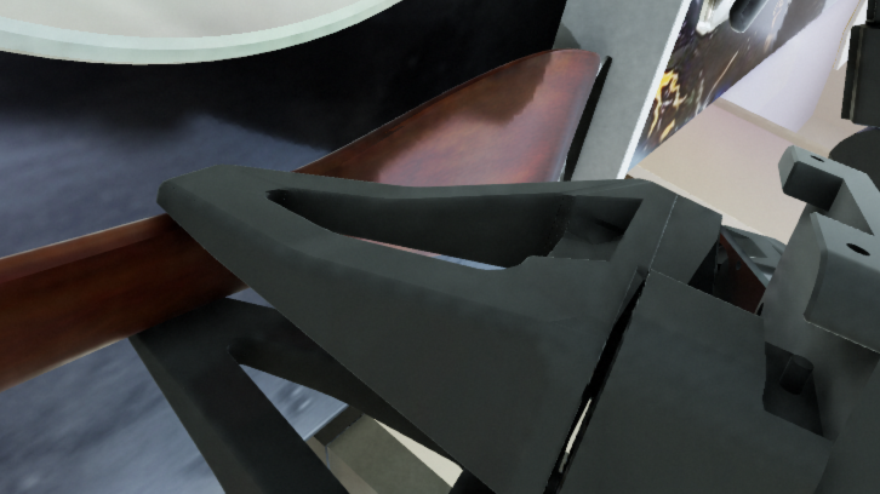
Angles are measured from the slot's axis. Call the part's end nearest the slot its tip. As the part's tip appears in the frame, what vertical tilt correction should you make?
Tip tilted up
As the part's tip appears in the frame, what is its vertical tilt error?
Tip tilted down
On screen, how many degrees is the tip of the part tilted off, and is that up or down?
9°, down
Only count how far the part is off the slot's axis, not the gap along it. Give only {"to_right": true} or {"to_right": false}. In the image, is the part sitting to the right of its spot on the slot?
{"to_right": true}
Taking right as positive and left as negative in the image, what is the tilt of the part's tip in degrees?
6°
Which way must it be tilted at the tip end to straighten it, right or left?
left
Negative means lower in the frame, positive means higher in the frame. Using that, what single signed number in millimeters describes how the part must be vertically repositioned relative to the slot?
-3 mm
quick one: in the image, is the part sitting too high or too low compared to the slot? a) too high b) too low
a
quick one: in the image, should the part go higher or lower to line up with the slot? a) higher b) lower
b
